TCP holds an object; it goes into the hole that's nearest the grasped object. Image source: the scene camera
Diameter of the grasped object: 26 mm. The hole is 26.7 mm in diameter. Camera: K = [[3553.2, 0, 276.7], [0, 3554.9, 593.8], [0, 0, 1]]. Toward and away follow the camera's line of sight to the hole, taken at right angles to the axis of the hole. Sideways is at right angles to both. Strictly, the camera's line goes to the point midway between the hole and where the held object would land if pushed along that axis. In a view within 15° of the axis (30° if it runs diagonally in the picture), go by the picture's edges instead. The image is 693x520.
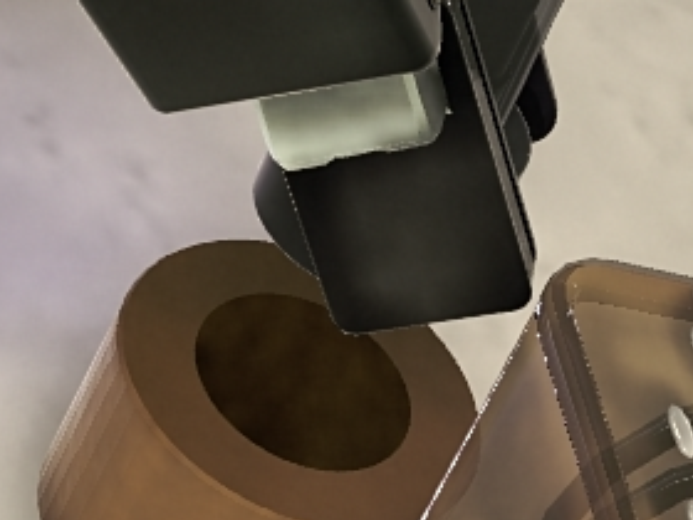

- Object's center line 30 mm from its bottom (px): (469, 6)
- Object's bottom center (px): (361, 227)
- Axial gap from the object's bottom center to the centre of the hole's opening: 24 mm
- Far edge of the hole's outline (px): (340, 314)
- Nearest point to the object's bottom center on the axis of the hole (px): (386, 233)
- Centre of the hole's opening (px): (303, 380)
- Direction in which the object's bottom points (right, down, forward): [-0.35, 0.69, 0.63]

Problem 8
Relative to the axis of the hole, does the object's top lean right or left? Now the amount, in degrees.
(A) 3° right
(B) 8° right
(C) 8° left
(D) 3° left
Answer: D

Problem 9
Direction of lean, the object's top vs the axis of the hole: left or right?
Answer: Left

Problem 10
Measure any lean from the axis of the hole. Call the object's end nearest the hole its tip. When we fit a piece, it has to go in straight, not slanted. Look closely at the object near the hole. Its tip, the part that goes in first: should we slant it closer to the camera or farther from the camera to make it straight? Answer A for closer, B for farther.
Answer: B

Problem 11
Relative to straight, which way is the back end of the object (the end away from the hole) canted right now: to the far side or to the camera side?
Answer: Far side
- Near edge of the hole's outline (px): (265, 450)

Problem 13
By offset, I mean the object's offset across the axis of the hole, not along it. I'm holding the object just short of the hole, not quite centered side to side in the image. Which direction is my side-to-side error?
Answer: Leftward.
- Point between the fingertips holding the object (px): (452, 222)
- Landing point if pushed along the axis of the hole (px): (279, 375)
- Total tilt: 5°
